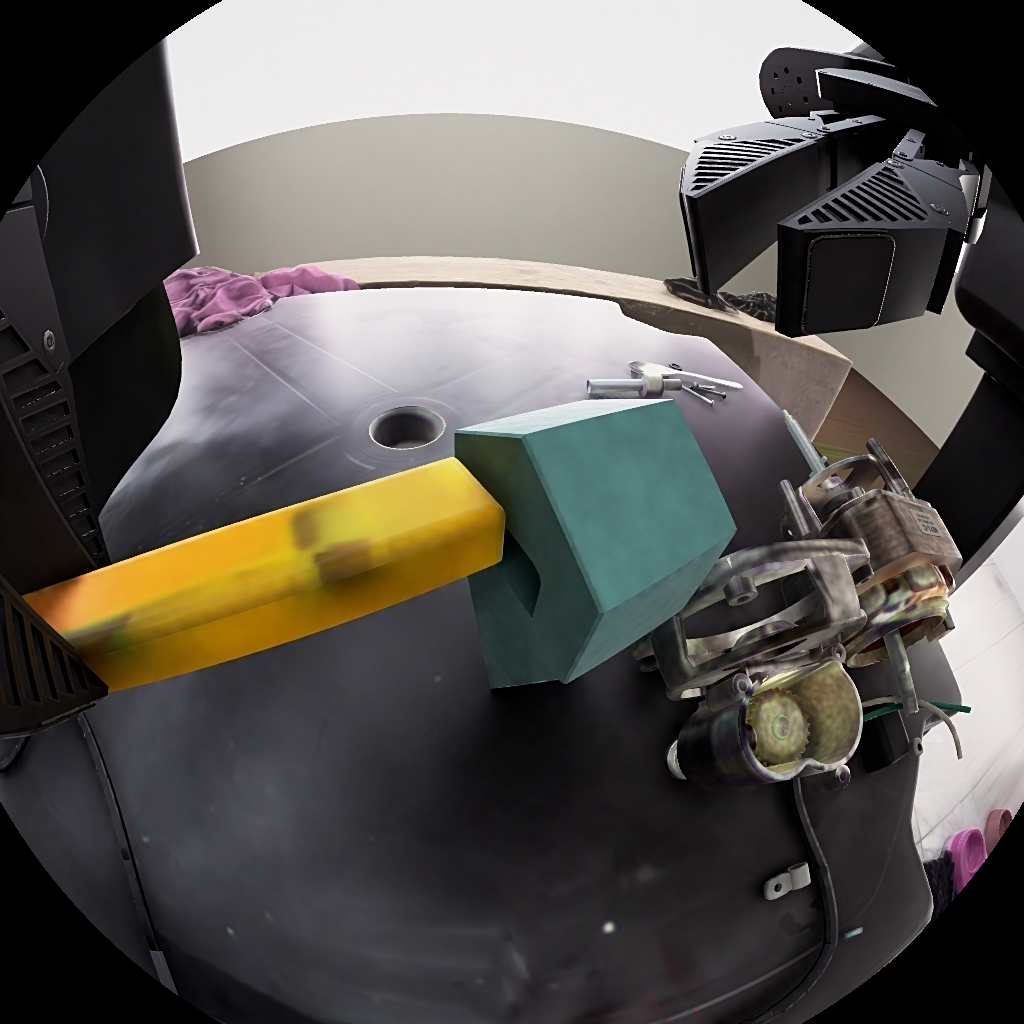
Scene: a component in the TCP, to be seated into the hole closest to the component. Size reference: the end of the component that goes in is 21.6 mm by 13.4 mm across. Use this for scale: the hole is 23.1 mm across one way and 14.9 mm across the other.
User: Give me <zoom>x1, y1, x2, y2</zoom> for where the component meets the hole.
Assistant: <zoom>90, 250, 690, 850</zoom>
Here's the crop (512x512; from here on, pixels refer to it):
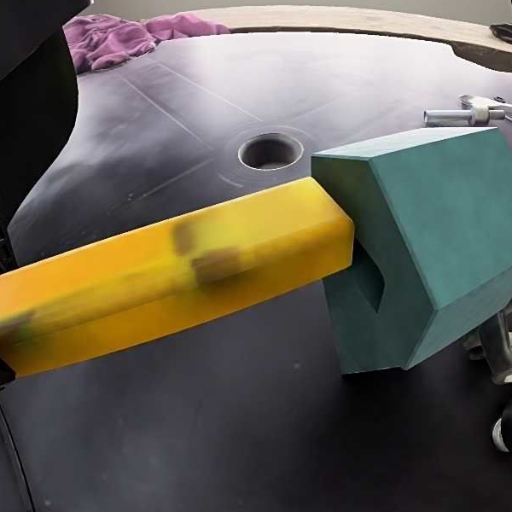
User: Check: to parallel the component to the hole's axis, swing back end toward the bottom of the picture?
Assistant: Yes
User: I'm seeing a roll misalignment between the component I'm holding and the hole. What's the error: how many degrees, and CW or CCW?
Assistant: 5° CCW
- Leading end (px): (334, 216)
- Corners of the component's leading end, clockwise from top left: (316, 172), (357, 221), (354, 265), (317, 213)
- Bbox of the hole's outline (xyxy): [332, 208, 386, 314]
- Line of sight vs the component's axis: 69 degrees
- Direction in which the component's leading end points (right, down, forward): [0.87, -0.27, 0.41]
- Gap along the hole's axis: 1.7 mm
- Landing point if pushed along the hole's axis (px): (341, 214)
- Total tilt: 2 degrees
